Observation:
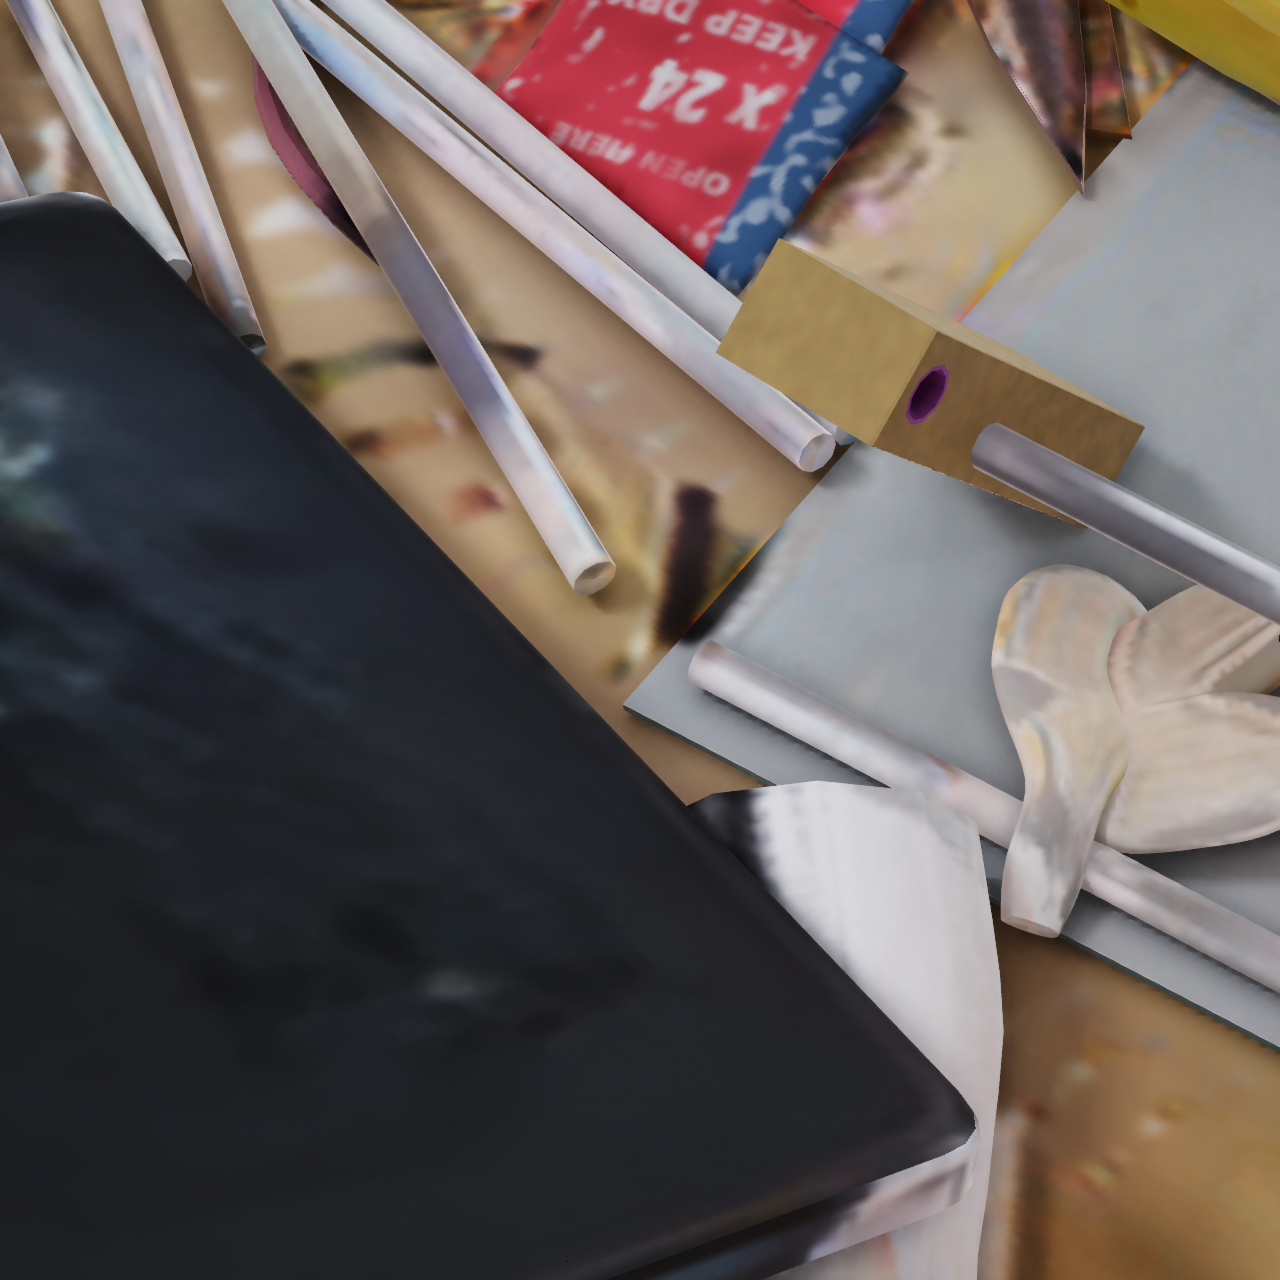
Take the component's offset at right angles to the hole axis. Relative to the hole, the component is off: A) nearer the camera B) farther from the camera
B
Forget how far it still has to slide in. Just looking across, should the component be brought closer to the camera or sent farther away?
closer
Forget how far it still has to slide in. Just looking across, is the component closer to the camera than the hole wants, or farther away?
farther away
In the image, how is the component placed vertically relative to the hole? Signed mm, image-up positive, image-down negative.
-2 mm
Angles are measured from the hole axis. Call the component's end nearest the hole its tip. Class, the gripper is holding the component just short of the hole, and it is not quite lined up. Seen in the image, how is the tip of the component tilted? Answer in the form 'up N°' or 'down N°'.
down 3°
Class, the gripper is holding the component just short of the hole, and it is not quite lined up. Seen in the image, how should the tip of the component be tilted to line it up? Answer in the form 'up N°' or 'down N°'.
up 3°
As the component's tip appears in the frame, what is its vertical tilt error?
Tip tilted down
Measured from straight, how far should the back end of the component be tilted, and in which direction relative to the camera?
3°, away from the camera
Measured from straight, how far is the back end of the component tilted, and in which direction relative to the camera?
3°, toward the camera
